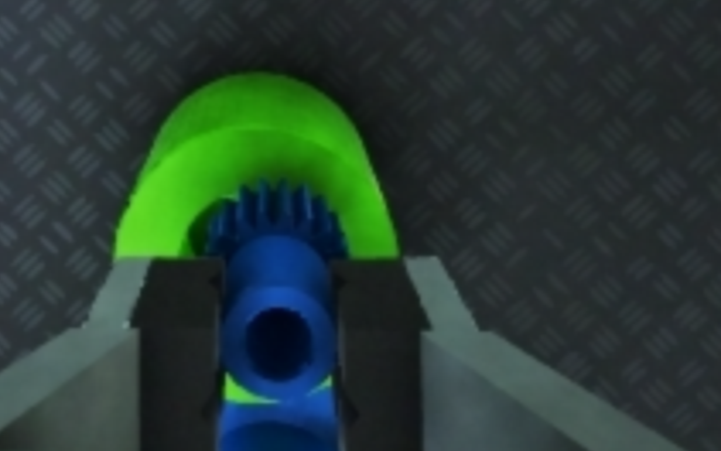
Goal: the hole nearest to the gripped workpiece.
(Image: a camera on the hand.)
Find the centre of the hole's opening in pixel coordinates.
[255, 267]
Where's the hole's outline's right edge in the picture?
[334, 269]
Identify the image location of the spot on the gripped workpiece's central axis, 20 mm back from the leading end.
[278, 342]
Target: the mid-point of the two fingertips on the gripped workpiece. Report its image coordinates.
[277, 303]
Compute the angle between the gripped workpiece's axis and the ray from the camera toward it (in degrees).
31 degrees
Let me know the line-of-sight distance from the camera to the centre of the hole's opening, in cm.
11.6 cm
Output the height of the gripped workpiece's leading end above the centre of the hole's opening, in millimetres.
6 mm
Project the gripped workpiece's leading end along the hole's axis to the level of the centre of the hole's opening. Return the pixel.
[275, 222]
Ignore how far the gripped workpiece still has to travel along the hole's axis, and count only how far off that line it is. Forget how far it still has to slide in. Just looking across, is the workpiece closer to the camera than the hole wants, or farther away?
closer
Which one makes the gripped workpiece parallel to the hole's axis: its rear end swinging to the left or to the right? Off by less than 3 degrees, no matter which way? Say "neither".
neither
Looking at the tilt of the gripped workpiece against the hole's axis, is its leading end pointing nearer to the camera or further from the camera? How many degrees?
further, 1 degree
